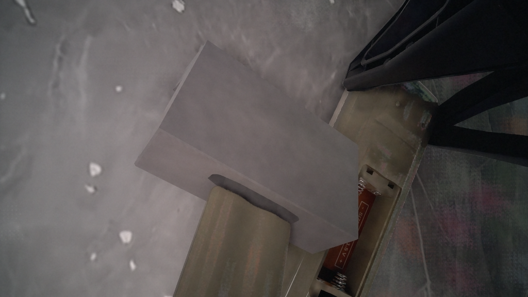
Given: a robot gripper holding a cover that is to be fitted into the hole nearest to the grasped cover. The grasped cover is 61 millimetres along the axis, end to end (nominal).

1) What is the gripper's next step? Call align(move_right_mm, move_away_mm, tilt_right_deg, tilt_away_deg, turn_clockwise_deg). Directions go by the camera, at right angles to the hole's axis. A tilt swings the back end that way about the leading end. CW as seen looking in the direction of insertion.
align(0.3, -0.3, 0, 1, 0)
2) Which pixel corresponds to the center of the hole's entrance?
[255, 199]
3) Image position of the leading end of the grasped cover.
[254, 201]
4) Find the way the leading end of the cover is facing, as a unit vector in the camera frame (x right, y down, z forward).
[0.18, -0.75, 0.64]
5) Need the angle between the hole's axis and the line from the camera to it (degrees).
60°
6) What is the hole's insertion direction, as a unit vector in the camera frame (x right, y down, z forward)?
[0.19, -0.75, 0.63]
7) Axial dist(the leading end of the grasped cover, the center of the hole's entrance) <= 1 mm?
Yes
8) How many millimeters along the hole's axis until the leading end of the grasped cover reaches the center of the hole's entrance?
0.5 mm
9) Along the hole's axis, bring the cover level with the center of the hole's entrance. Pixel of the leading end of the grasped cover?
[254, 200]
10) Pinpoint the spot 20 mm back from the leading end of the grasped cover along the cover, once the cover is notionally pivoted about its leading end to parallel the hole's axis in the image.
[235, 279]
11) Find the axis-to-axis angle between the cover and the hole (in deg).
1°
